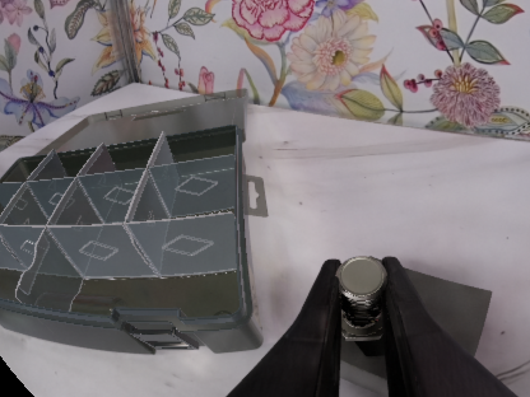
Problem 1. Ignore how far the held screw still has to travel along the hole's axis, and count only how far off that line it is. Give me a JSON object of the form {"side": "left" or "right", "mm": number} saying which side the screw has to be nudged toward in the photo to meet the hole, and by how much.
{"side": "right", "mm": 9.0}
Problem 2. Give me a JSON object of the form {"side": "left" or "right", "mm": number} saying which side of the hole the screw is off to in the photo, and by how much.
{"side": "left", "mm": 9.0}
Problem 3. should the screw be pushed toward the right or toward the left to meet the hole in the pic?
toward the right
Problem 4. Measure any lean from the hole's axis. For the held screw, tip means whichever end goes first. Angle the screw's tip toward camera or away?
toward
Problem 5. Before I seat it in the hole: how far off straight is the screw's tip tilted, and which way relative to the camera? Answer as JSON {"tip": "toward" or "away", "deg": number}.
{"tip": "away", "deg": 11}
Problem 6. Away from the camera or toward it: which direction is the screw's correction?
Toward the camera.
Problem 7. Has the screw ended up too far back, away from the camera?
Yes
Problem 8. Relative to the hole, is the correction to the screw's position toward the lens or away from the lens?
Toward the lens
